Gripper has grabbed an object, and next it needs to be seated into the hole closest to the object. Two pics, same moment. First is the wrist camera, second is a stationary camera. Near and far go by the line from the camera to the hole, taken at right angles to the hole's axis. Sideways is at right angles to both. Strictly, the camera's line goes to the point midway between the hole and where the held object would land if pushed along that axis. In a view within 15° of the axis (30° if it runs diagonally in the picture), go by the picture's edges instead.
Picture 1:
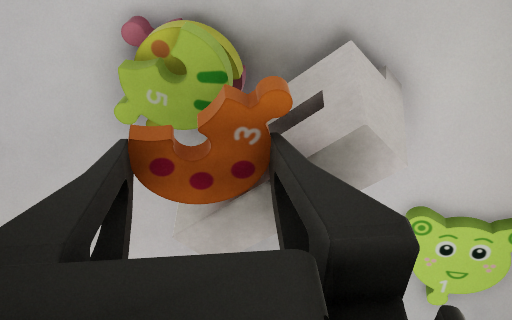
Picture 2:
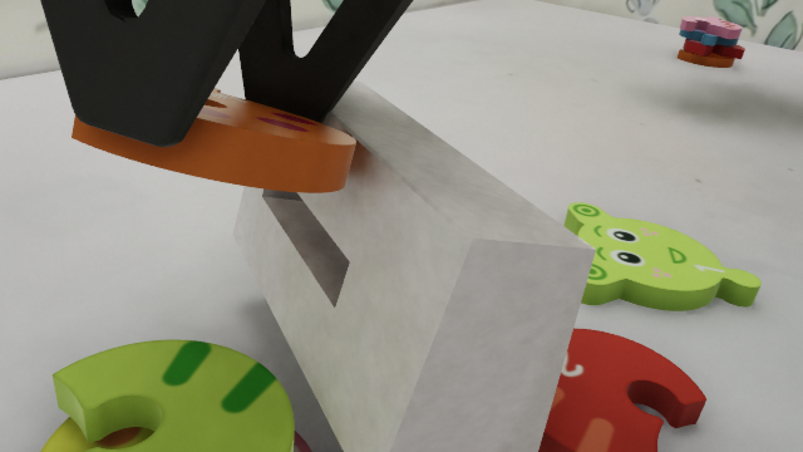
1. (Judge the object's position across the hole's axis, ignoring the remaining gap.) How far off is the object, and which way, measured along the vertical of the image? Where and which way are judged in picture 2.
14.7 mm toward the top
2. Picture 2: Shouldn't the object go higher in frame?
No
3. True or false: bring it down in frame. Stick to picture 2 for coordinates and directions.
True
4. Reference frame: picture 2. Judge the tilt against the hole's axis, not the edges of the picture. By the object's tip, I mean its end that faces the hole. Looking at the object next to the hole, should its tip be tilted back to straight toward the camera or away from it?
Its tip should be tilted back away from the camera.
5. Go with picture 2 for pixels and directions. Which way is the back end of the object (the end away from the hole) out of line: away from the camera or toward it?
Away from the camera
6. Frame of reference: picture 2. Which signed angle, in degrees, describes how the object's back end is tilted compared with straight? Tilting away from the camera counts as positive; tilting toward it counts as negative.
+7°
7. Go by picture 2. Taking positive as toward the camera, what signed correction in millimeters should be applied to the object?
-20.8 mm
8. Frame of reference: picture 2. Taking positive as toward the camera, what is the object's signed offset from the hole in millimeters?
+20.8 mm
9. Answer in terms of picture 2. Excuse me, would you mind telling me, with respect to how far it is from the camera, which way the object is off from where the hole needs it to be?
Too near the camera
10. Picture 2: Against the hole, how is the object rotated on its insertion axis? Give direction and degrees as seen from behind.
Anticlockwise 9°
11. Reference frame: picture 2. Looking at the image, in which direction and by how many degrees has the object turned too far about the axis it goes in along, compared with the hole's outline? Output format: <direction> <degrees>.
counterclockwise 9
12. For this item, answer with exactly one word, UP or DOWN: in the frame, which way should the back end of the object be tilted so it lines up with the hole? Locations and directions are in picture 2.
DOWN
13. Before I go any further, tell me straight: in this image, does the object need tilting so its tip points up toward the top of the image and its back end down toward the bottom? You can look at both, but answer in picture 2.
Yes
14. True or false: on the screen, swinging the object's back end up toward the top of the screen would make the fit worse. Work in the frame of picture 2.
True
